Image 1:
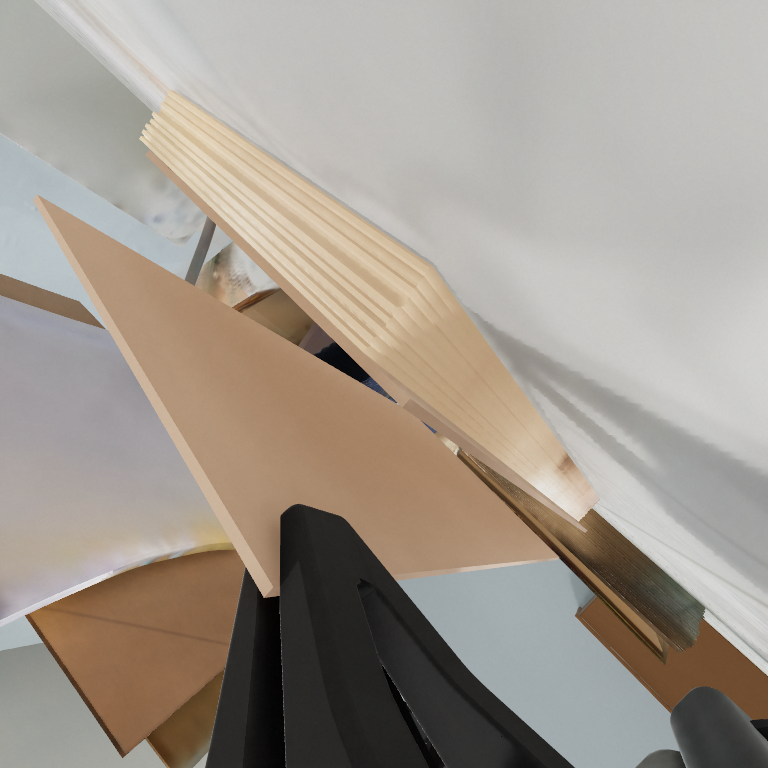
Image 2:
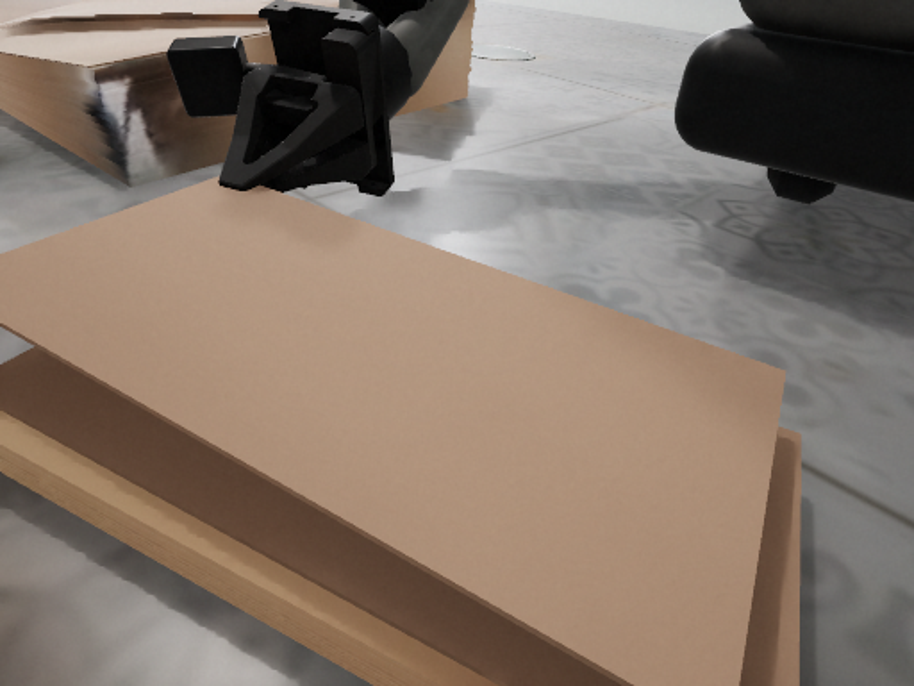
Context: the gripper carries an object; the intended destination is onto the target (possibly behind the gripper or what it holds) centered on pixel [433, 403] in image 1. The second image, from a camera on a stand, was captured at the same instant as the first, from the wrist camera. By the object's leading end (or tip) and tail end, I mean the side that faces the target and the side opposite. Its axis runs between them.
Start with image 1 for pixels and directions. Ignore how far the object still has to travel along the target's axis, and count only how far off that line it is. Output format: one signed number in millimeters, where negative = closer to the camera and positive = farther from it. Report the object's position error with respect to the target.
-17.3
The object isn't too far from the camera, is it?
No, it isn't.
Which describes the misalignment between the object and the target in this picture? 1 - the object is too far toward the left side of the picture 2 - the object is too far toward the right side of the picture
1
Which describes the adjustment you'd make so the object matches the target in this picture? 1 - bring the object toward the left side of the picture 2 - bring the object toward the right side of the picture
2
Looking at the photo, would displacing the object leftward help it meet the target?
No
